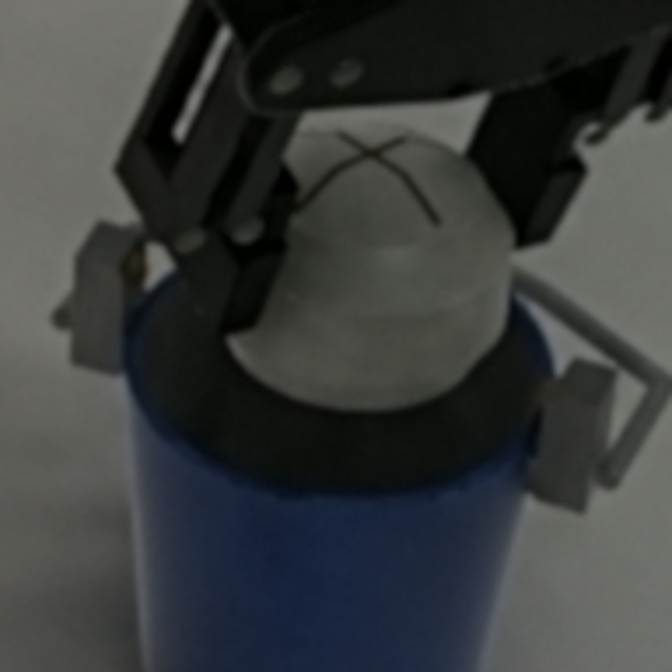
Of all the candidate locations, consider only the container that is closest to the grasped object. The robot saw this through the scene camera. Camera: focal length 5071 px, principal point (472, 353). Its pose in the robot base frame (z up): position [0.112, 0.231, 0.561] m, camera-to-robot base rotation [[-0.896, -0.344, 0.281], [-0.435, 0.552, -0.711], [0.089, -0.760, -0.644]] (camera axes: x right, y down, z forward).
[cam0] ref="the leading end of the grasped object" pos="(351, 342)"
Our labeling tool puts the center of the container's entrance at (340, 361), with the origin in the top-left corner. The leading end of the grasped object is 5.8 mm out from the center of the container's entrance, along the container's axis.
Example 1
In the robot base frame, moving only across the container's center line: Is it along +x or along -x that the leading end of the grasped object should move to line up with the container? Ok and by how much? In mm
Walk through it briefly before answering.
Move right ≈ -1.4 mm, along [-0.92, -0.40, 0.00]
Move to the far side ≈ 2.4 mm, along [0.40, -0.92, 0.00]
x: -1.4 × -0.92 + 2.4 × 0.4 = 2.2 mm
Answer: +x, 2.2 mm
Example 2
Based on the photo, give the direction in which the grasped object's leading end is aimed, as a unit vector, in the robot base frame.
[-0.03, 0.09, -1.00]
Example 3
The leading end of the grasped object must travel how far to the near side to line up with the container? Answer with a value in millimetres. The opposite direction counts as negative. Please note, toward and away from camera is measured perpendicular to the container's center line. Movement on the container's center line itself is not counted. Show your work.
Leading end at (351, 342), container at (340, 361)
Gap along the axis ≈ 5.8 mm
Pushed straight in, it lands at (348, 372)
Its miss has a component of 10.1 px to the near side
Scale that way ≈ 4.28 px/mm
Offset = 10.1 / 4.28 = 2.4 mm
Answer: -2.4
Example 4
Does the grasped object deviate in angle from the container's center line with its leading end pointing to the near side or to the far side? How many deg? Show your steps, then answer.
If it were straight, the grasped object would be seen about 50° from end-on
It's seen about 55° from end-on
Its top leans 55 - 50 = 5° to the far side, so its leading end points to the near side
Answer: near side, 5°
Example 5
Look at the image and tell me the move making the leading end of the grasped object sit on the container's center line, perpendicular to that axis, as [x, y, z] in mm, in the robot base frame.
[2.2, -1.6, 0.0]
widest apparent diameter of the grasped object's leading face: 249 px
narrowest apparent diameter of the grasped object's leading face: 142 px
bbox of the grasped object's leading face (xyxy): [227, 272, 475, 415]
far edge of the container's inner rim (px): (352, 232)
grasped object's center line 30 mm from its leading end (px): (368, 176)
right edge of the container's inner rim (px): (545, 380)
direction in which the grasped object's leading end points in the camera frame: [-0.10, 0.82, 0.57]
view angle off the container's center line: 50°
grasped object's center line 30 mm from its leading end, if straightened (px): (366, 187)
